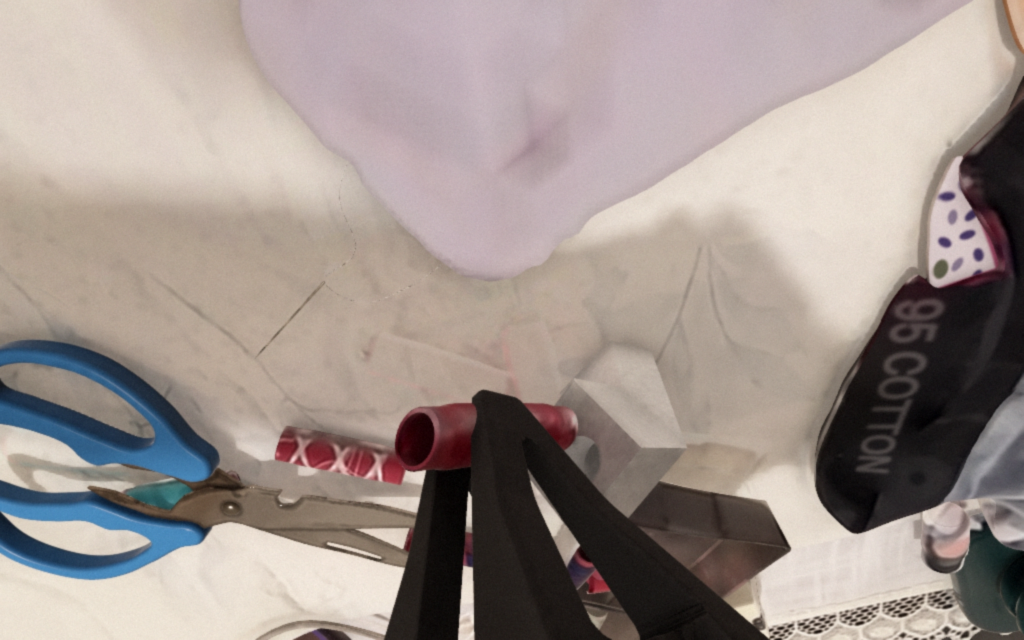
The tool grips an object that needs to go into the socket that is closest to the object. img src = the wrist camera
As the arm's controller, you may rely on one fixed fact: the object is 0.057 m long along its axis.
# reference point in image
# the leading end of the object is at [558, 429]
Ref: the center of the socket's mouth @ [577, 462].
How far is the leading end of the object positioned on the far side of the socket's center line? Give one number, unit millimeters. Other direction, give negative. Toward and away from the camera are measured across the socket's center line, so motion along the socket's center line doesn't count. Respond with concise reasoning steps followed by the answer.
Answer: Leading end at [558, 429], socket at [577, 462]
Gap along the axis ≈ 7.0 mm
Pushed straight in, it lands at [571, 429]
Its miss has a component of 5.5 px further from the camera
Scale that way ≈ 2.79 px/mm
Offset = 5.5 / 2.79 = 2.0 mm
So: +2.0
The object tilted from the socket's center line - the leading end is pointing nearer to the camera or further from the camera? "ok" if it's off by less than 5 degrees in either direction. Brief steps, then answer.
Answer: Leading end at [558, 429]
50 mm back along its center line: [439, 437]
If it were straight, that would be at [437, 421]
The difference has a component of 2.7 px nearer to the camera
At about 3.07 px/mm, that's 2.7 / 3.07 = 0.9 mm
Its tail end leans asin(0.9 / 50) = 1° that way, so its leading end points further from the camera
So: ok
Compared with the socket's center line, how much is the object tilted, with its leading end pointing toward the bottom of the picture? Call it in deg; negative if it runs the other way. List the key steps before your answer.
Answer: Leading end at [558, 429]
50 mm back along its center line: [439, 437]
If it were straight, that would be at [437, 421]
The difference has a component of 15.8 px toward the bottom of the picture
At about 4.5 px/mm, that's 15.8 / 4.5 = 3.5 mm
Its tail end leans asin(3.5 / 50) = 4° that way, so its leading end points toward the top of the picture
So: -4
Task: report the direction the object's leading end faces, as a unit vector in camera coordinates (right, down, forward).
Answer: [0.61, 0.12, 0.78]
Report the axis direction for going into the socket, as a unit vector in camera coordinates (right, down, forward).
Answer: [0.62, 0.19, 0.76]
